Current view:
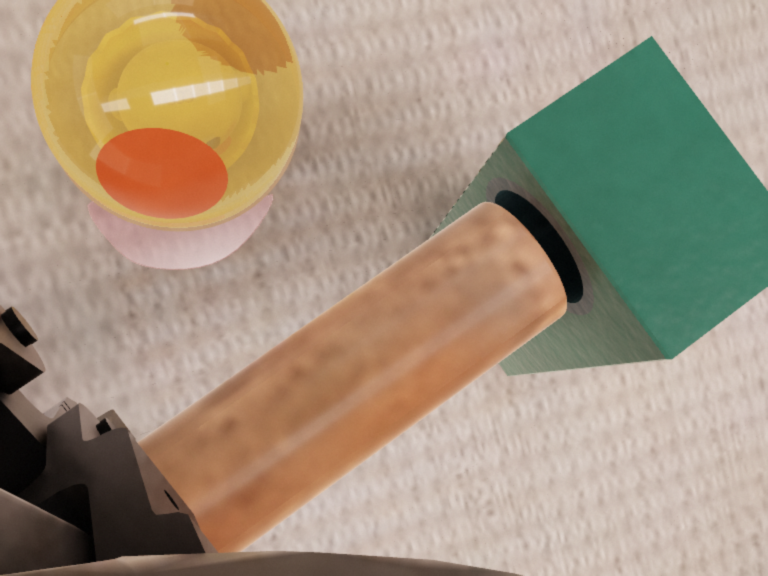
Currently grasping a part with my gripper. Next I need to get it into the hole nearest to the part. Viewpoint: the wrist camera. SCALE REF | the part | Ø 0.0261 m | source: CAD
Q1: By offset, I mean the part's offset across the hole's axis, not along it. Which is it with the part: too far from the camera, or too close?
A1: Too close to the camera, 11 mm.

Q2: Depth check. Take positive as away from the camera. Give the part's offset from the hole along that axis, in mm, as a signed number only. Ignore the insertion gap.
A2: -11

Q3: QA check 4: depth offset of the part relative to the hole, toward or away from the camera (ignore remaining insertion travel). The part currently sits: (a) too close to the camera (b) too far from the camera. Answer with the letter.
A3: a
